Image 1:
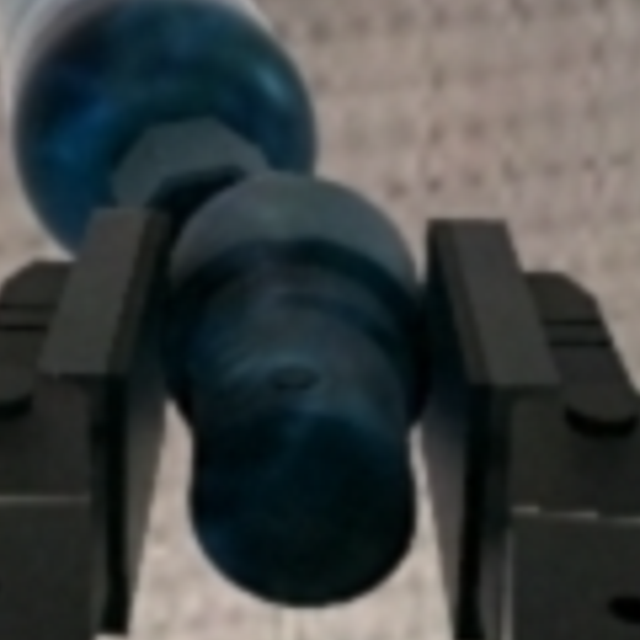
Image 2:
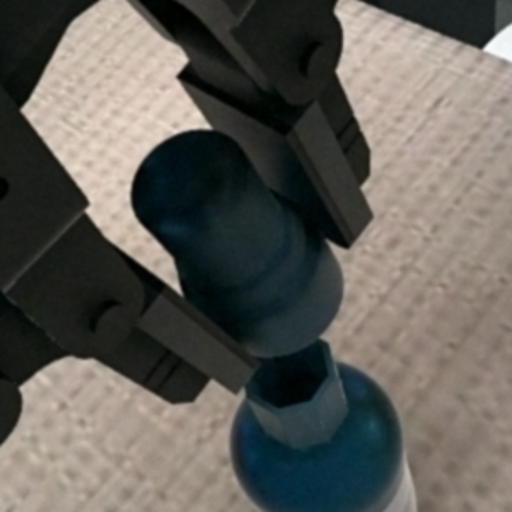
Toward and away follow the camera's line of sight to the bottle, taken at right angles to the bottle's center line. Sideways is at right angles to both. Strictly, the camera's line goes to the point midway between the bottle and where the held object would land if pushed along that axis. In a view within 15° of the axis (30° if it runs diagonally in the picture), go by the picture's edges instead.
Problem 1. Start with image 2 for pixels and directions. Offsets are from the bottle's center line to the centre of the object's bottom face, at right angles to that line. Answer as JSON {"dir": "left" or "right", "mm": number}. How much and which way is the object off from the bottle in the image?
{"dir": "right", "mm": 3.1}

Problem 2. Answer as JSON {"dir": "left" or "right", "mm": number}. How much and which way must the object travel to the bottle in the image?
{"dir": "left", "mm": 3.1}

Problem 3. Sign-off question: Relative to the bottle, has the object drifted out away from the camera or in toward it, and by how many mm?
Out away from the camera, 5.1 mm

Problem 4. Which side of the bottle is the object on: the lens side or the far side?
the far side

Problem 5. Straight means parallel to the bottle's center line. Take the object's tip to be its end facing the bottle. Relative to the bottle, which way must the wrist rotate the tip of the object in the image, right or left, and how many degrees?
Left, 11 degrees

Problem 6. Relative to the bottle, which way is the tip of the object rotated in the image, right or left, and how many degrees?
Right, 11 degrees

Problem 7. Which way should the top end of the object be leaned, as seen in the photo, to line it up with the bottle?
Right

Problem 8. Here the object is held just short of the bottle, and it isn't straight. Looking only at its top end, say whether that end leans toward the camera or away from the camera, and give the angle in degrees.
Toward the camera, 6°

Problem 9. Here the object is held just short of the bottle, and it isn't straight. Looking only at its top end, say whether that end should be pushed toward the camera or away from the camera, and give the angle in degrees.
Away from the camera, 6°
